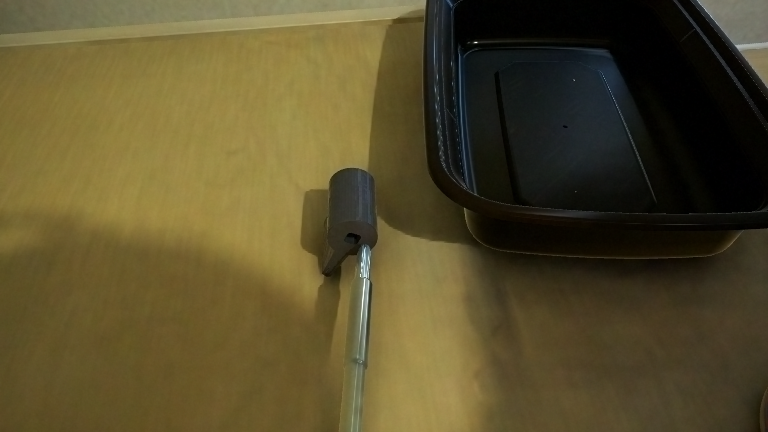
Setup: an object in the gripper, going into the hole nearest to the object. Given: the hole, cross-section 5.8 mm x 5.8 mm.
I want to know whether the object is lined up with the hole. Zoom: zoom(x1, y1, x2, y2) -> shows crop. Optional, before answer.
zoom(320, 210, 430, 320)
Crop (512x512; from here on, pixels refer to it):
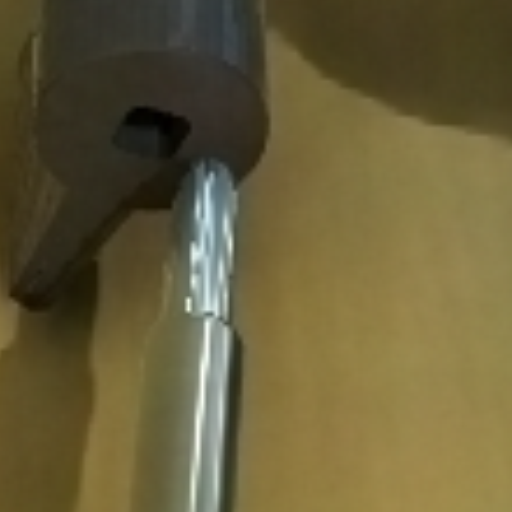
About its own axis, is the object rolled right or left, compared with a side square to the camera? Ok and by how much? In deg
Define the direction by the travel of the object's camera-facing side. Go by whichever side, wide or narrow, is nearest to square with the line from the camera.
19° right
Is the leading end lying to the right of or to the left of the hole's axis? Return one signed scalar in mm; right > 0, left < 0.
5
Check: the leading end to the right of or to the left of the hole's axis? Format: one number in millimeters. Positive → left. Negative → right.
-5
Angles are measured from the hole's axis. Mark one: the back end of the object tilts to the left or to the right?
left
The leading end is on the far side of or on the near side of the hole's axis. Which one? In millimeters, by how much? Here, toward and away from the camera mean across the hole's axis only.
0 mm
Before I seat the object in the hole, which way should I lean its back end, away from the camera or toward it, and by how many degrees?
Away from the camera, by 5 degrees.
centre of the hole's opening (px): [151, 133]
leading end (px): [208, 156]
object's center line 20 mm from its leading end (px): [195, 329]
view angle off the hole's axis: 47°
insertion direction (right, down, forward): [-0.04, -0.70, 0.71]
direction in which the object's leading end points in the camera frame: [0.03, -0.63, 0.77]
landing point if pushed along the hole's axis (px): [208, 134]
